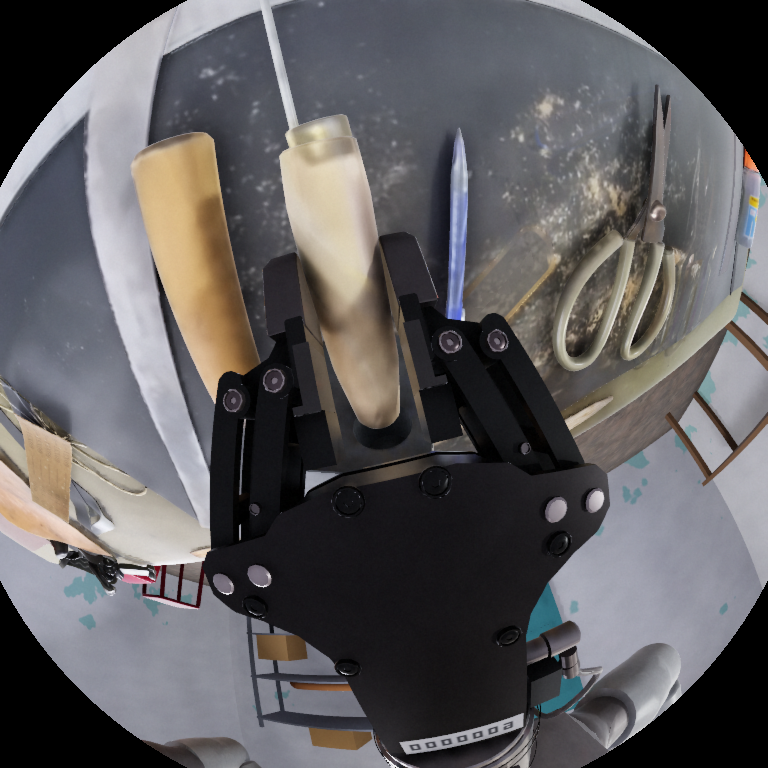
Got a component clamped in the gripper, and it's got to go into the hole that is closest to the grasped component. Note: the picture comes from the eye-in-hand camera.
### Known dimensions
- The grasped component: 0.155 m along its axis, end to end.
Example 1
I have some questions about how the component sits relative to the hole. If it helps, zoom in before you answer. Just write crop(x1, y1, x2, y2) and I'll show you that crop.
crop(270, 190, 590, 510)
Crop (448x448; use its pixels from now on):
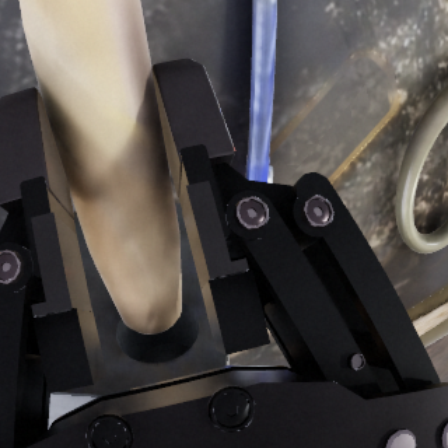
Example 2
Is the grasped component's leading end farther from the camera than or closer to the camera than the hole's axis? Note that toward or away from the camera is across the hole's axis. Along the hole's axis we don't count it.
Farther
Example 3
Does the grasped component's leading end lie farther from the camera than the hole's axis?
Yes
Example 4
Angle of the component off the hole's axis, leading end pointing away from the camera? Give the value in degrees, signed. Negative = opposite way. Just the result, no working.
-1
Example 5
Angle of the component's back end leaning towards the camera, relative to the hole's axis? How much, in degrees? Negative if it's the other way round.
-1
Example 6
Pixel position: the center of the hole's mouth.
[157, 328]
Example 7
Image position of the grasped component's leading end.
[153, 316]
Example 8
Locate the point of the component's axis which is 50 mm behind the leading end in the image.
[108, 144]
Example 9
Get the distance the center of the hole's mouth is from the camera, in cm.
11.1 cm
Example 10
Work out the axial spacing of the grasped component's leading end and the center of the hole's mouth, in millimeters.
2.8 mm
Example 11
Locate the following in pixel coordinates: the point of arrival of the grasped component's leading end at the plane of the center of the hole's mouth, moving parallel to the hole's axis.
[154, 322]
